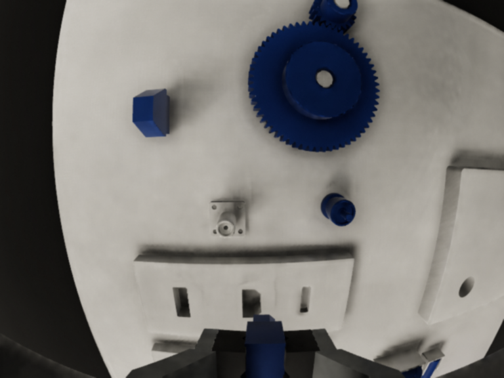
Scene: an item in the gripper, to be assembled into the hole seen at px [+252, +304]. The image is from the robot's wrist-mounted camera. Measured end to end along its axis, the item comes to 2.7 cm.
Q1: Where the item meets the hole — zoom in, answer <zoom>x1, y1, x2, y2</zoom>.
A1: <zoom>160, 178, 360, 378</zoom>
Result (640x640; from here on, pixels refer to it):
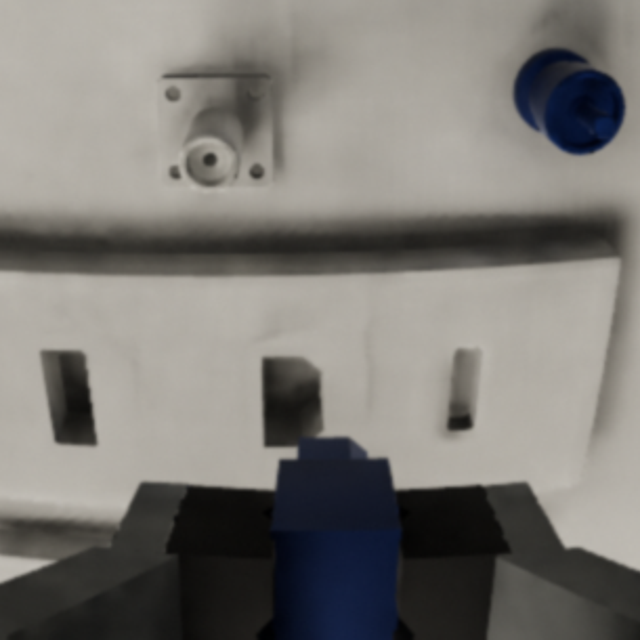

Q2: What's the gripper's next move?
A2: Swing the item's rear end 3° right and 14° to the far side, pivoting on its leading end. Shift the item 4 mm left and 10 mm to the far side. Then guide it straight in.

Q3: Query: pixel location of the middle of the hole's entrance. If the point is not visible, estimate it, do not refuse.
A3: (293, 403)

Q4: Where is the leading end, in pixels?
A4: (332, 496)

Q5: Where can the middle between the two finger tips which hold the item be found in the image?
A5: (333, 538)

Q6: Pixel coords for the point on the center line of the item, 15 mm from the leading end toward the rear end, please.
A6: (333, 558)

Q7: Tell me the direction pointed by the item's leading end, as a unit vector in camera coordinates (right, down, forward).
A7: [0.03, 0.07, 1.00]

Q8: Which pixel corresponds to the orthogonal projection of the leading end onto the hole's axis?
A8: (302, 553)

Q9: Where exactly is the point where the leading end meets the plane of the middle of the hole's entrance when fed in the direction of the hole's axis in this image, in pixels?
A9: (316, 351)
